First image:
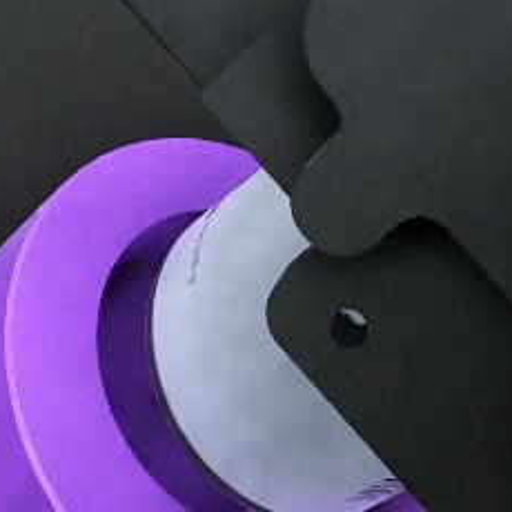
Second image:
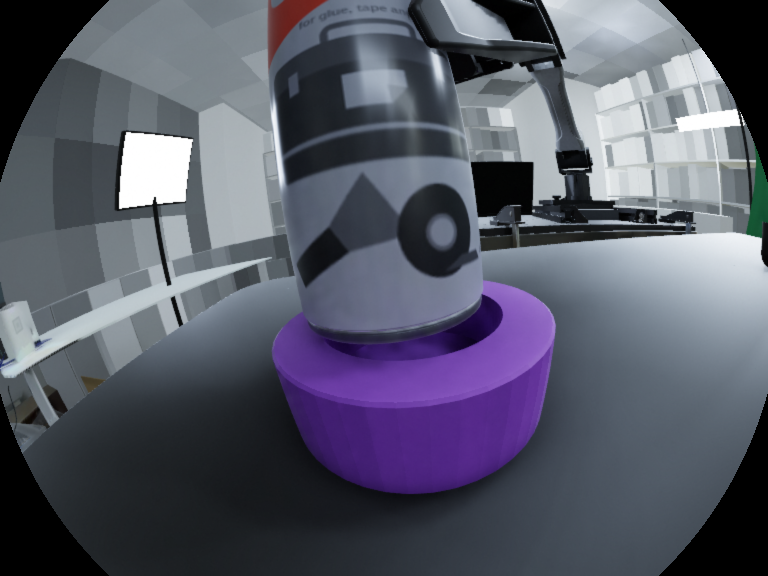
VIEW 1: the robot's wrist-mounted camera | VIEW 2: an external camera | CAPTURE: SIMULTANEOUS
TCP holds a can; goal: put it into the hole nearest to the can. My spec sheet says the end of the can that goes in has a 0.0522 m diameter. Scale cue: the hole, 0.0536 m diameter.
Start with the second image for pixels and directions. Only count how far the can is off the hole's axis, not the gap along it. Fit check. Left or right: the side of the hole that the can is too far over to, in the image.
Left
